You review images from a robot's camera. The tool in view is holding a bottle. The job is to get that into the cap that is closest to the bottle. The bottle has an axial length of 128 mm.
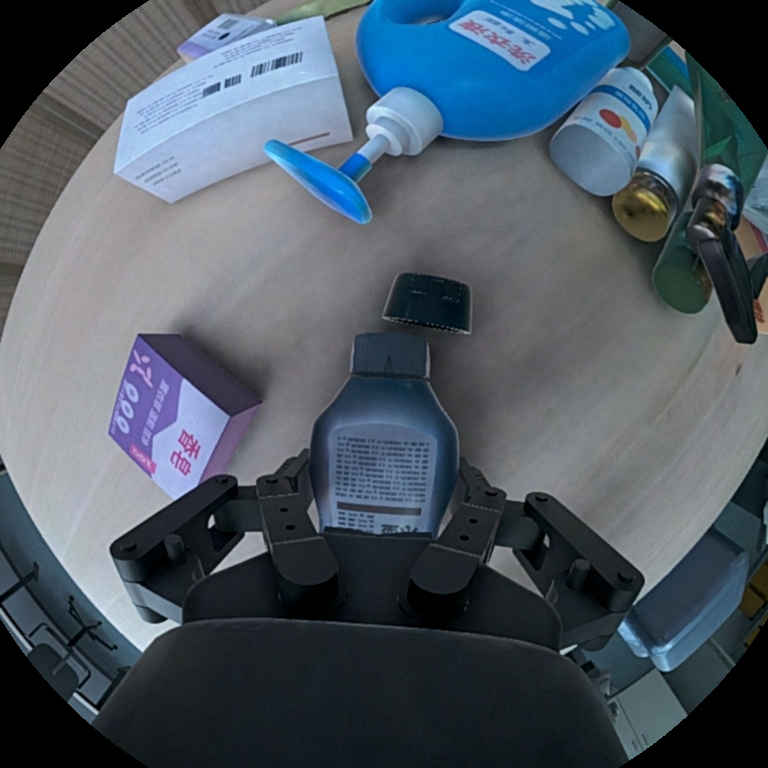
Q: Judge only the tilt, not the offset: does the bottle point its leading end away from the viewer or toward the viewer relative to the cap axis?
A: away
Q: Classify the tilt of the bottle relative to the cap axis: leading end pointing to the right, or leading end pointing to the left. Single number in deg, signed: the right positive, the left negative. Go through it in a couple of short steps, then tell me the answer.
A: Leading end at (391, 340)
50 mm back along its center line: (384, 451)
If it were straight, that would be at (373, 444)
The difference has a component of 12.5 px to the right
At about 2.17 px/mm, that's 12.5 / 2.17 = 5.8 mm
Its rear end leans asin(5.8 / 50) = 7° that way, so its leading end points to the left
So: -7
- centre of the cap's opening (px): (425, 325)
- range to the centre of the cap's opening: 13.8 cm
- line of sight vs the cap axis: 87 degrees
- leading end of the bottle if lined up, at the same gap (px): (422, 345)
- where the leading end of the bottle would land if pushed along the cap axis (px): (394, 320)
